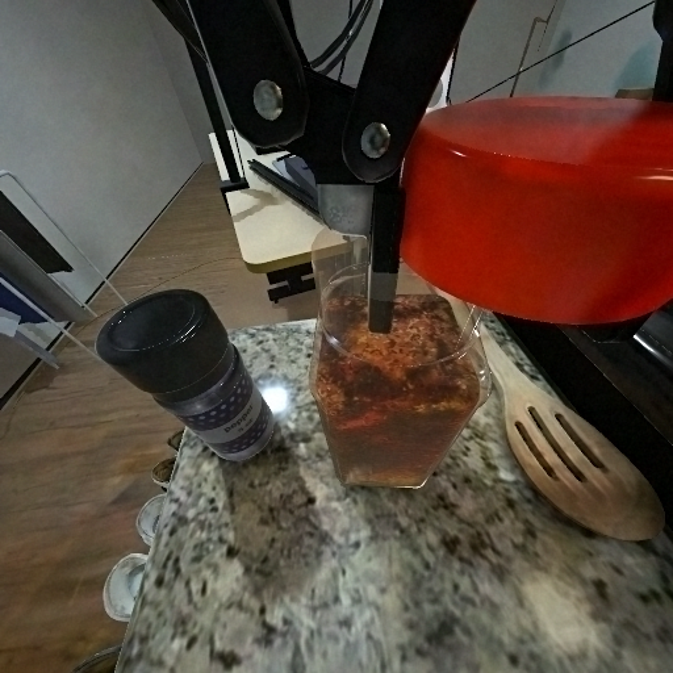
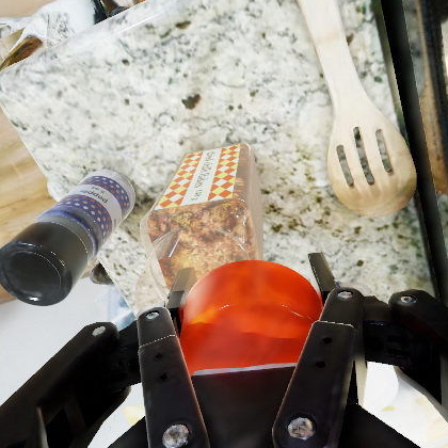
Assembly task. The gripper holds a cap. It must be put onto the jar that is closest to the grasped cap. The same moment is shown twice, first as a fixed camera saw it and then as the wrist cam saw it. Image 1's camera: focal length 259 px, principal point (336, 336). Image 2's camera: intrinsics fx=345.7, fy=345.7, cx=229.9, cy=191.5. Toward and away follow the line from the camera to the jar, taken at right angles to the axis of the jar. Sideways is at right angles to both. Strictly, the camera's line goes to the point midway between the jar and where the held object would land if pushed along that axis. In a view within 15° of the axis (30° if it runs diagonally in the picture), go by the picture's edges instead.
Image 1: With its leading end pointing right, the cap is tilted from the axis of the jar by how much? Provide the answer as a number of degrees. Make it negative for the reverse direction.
-1
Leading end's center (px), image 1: (513, 239)
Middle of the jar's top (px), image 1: (402, 241)
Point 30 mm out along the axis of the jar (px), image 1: (422, 91)
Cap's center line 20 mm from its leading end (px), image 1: (565, 134)
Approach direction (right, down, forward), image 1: [0.07, 0.67, 0.74]
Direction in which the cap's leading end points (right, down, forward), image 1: [0.05, 0.66, 0.75]
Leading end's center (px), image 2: (252, 315)
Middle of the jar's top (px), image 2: (192, 304)
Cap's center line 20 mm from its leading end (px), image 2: (253, 356)
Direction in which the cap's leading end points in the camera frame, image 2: [0.04, -0.42, 0.91]
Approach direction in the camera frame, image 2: [0.06, -0.41, 0.91]
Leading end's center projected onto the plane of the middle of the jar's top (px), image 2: (252, 309)
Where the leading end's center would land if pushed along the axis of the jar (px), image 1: (507, 251)
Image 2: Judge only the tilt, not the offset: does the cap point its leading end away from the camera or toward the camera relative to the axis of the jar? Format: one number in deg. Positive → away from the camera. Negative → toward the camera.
0
